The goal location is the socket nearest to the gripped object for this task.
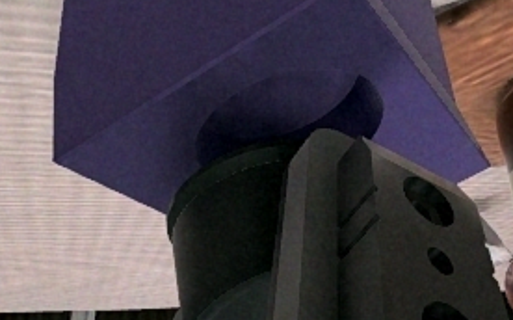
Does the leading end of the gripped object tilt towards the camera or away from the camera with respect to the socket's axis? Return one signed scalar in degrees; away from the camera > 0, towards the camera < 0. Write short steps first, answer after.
Leading end at (265, 206)
10 mm back along its center line: (281, 266)
If it were straight, that would be at (281, 270)
The difference has a component of 2.9 px towards the camera
At about 2.95 px/mm, that's 2.9 / 2.95 = 1.0 mm
Its tail end leans asin(1.0 / 10) = 6° that way, so its leading end points away from the camera
So: 6

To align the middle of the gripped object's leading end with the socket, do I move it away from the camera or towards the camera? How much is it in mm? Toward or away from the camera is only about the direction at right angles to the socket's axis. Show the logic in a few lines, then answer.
Leading end at (265, 206), socket at (291, 134)
Gap along the axis ≈ 8.4 mm
Pushed straight in, it lands at (253, 160)
Its miss has a component of 13.4 px away from the camera
Scale that way ≈ 3.48 px/mm
Offset = 13.4 / 3.48 = 3.9 mm
So: 3.9 mm towards

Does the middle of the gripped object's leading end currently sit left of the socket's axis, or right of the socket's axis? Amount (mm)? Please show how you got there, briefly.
Leading end at (265, 206), socket at (291, 134)
Gap along the axis ≈ 8.4 mm
Pushed straight in, it lands at (253, 160)
Its miss has a component of 44.4 px left
Scale that way ≈ 6.31 px/mm
Offset = 44.4 / 6.31 = 7.0 mm
So: 7.0 mm left
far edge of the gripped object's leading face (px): (281, 254)
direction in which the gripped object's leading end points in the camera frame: [-0.24, -0.62, 0.75]
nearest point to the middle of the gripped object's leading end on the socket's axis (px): (306, 180)
